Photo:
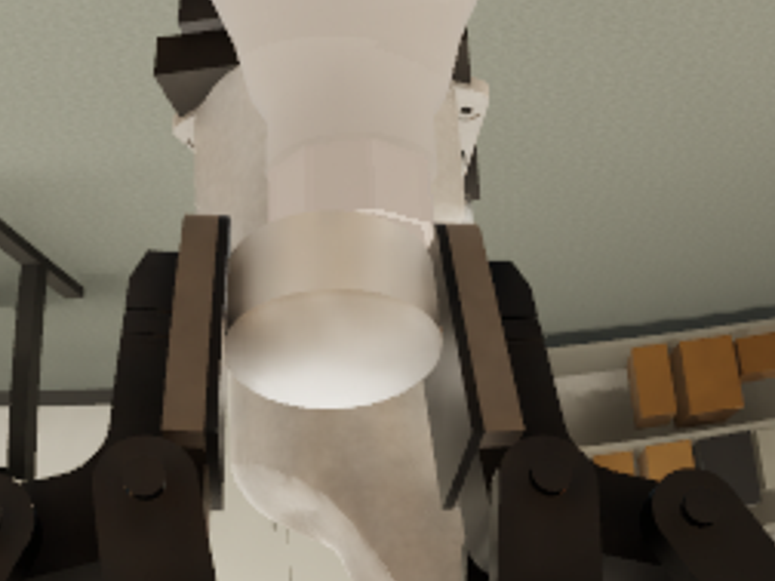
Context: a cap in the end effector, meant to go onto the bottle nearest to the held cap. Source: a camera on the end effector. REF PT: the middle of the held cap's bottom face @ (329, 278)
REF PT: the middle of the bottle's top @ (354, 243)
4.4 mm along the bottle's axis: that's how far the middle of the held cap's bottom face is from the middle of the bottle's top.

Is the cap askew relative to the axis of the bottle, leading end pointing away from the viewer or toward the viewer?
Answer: away
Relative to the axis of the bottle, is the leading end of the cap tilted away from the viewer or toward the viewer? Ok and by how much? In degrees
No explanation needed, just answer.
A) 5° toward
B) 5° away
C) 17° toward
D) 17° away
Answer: D
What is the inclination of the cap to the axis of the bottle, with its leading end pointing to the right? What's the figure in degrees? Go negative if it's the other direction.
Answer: 0
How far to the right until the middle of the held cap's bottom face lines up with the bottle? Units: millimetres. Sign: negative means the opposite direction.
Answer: 4
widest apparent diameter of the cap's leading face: 207 px
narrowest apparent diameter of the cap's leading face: 125 px
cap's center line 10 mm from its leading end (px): (331, 335)
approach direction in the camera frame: [-0.08, -0.88, 0.46]
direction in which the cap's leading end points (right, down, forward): [-0.11, -0.71, 0.70]
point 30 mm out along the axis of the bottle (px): (365, 448)
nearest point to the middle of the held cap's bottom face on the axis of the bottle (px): (355, 272)
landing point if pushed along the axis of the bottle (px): (328, 250)
